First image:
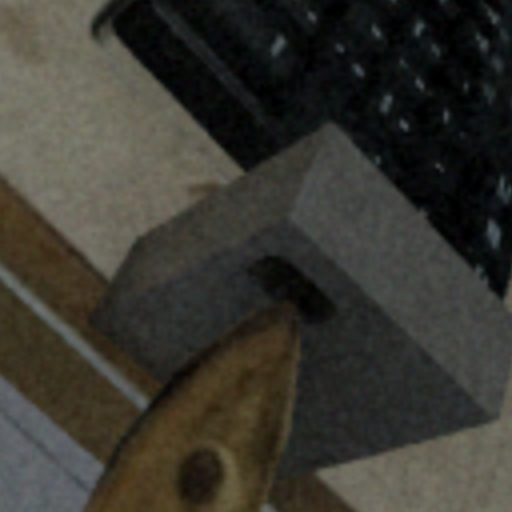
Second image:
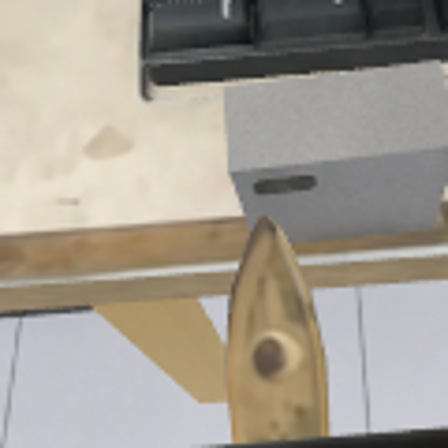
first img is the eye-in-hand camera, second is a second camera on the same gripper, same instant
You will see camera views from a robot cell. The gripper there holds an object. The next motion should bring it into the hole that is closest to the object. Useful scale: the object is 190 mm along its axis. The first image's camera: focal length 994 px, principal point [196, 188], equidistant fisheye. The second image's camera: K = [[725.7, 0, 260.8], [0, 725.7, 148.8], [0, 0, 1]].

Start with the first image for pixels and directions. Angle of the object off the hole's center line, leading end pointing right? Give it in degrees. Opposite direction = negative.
3
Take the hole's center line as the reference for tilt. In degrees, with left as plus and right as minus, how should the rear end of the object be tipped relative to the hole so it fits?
-3°
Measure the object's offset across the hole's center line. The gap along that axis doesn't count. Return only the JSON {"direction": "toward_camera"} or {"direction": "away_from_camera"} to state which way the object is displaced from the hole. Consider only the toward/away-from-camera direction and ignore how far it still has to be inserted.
{"direction": "toward_camera"}
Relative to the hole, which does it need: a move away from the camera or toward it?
away
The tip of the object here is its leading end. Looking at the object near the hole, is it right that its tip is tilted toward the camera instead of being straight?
Yes
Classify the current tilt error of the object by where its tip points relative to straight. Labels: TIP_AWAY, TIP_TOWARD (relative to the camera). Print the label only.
TIP_TOWARD
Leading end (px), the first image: [285, 307]
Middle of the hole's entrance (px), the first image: [292, 291]
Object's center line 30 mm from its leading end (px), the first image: [202, 466]
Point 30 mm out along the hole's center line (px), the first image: [229, 432]
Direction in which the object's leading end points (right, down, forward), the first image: [0.42, -0.66, 0.62]
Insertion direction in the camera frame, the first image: [0.37, -0.64, 0.67]
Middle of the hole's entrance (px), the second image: [284, 185]
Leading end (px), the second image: [265, 217]
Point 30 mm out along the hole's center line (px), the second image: [295, 299]
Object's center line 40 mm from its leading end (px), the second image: [278, 391]
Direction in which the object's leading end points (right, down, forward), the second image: [-0.07, -0.92, 0.38]
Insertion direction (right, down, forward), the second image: [-0.08, -0.89, 0.45]
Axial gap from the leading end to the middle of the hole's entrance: 11.7 mm
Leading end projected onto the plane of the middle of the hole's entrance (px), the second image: [261, 173]
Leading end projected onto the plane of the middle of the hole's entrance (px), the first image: [307, 254]
